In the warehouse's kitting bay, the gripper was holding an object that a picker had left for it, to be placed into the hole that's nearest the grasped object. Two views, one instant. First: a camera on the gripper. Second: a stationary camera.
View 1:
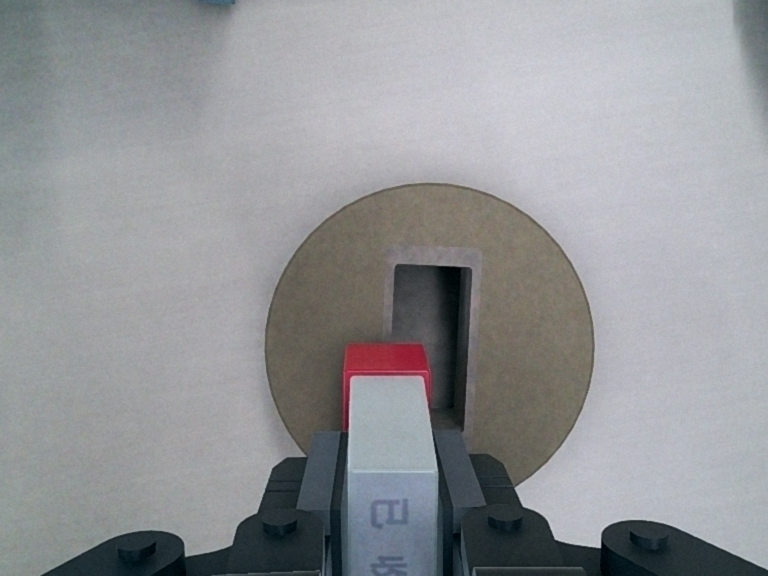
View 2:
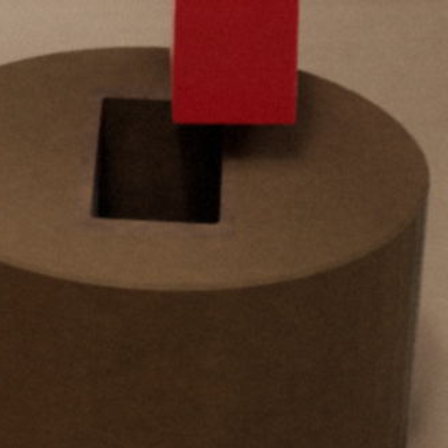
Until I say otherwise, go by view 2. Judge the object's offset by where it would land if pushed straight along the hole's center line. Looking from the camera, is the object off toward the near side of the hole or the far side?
Far side
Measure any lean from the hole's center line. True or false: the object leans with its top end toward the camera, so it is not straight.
False
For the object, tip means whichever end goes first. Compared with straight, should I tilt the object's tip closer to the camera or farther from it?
Farther from the camera.
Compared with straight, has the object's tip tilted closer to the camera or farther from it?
Closer to the camera.
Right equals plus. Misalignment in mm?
9.7 mm
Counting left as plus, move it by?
9.7 mm
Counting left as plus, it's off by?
-9.7 mm
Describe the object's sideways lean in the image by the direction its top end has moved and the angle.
Left, 2°
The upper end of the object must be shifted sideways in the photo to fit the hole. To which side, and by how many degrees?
Right, 2°
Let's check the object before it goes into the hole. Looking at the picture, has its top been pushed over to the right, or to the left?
Left
